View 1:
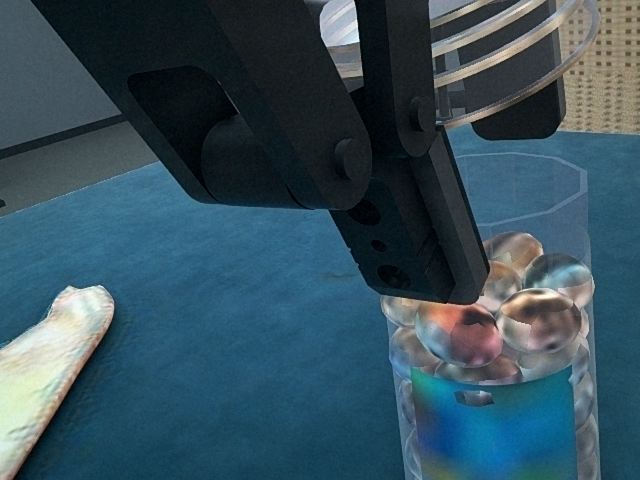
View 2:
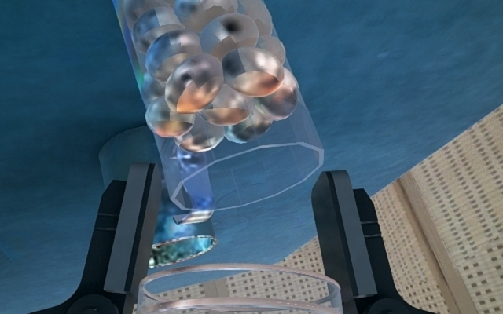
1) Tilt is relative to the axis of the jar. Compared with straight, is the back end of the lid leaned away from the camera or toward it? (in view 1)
Toward the camera
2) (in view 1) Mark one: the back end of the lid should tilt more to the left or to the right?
right
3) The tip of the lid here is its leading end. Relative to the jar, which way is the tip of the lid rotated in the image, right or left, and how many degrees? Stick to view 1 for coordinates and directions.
Right, 10.9 degrees
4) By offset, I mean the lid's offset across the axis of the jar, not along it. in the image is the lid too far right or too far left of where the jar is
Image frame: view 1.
too far left
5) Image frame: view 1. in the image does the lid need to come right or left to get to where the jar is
right
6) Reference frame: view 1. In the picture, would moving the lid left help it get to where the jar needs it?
No
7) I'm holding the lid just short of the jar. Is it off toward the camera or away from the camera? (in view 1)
It's off toward the camera.
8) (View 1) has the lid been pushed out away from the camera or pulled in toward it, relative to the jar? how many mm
pulled in toward the camera, 11 mm
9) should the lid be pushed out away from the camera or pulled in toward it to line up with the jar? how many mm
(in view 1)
pushed out away from the camera, 11 mm
